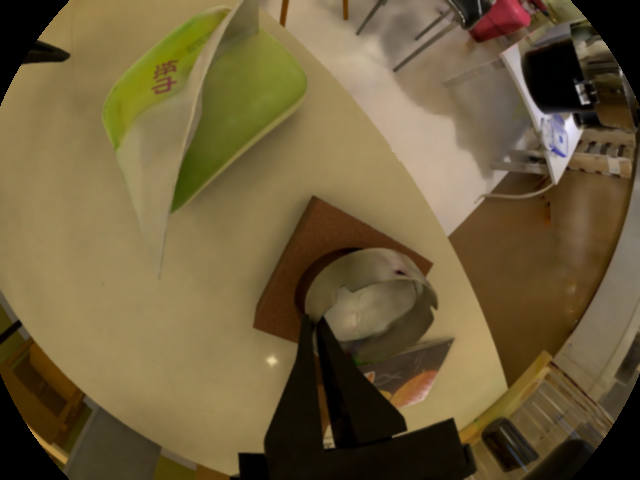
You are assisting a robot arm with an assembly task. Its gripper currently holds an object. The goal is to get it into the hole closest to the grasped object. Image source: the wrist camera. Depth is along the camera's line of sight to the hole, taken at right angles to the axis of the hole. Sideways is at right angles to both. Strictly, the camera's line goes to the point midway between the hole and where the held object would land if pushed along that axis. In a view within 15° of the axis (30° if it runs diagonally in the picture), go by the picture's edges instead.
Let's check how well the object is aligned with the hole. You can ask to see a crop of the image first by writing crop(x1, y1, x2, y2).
crop(230, 180, 440, 390)
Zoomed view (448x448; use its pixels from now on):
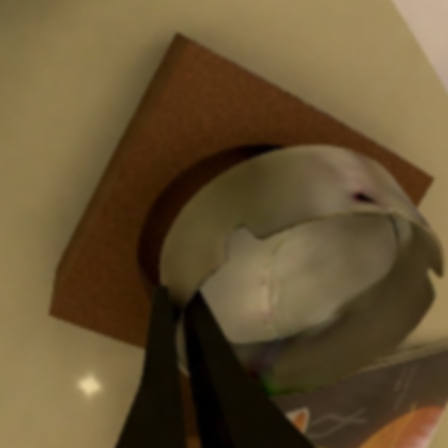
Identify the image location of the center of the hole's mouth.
x=250, y=251
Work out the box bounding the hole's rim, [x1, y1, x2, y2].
[137, 144, 353, 339]
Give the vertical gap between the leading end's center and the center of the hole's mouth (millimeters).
21.3 mm
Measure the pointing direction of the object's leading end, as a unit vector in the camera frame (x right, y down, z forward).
[-0.15, -0.49, 0.86]
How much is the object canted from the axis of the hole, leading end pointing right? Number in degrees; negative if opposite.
7
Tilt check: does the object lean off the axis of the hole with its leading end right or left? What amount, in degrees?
Right, 7°
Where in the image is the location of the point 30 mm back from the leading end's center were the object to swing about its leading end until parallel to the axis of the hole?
x=320, y=302
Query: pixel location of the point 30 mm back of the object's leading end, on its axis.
x=316, y=321
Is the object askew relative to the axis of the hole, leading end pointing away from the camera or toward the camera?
Toward
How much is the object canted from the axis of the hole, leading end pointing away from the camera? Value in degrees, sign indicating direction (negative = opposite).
-12
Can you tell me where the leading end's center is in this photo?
x=286, y=250
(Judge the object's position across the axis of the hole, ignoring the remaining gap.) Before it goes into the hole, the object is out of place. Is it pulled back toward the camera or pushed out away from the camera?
Pulled back
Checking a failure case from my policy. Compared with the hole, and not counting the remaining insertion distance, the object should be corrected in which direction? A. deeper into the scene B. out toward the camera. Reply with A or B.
A
